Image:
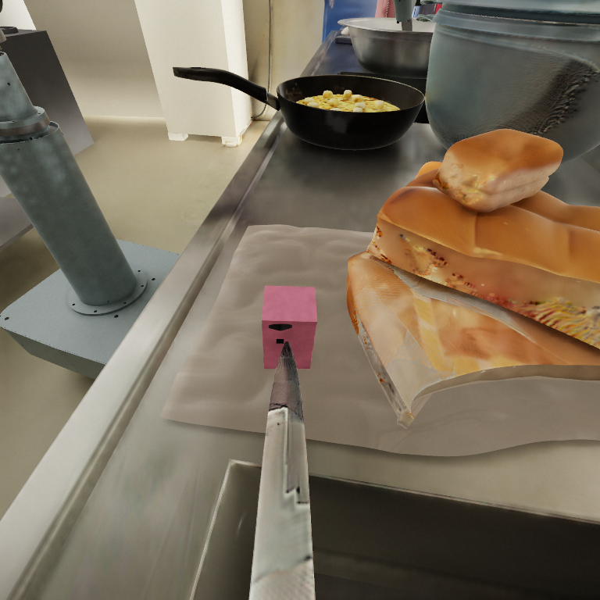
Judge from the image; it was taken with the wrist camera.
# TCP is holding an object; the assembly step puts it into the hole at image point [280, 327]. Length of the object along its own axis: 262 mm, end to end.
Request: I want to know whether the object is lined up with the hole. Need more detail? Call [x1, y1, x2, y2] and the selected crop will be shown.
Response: [230, 300, 330, 400]
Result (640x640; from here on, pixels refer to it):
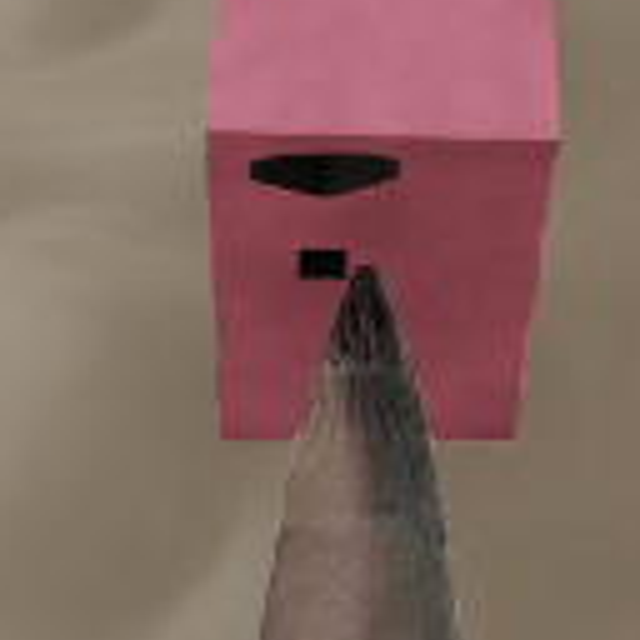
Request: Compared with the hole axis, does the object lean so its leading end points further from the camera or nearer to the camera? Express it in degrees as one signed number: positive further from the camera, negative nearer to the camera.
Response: 21
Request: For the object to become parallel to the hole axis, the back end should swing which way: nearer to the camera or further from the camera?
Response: Further
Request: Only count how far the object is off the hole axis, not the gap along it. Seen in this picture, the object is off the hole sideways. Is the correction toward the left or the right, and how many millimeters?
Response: Toward the left, 5 mm
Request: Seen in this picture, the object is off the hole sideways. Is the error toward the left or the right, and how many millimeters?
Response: Toward the right, 5 mm
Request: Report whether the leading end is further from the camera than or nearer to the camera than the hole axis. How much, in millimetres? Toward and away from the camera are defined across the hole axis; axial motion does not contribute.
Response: Further, 7 mm
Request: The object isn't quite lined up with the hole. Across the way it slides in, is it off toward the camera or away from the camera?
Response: away
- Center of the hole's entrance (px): (324, 175)
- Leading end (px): (367, 271)
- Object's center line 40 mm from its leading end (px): (362, 527)
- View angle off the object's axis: 33°
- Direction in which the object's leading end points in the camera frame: [-0.03, -0.43, 0.90]
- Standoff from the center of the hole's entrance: 7 mm
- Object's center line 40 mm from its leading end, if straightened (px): (359, 631)
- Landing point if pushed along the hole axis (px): (368, 215)
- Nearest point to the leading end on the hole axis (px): (322, 231)
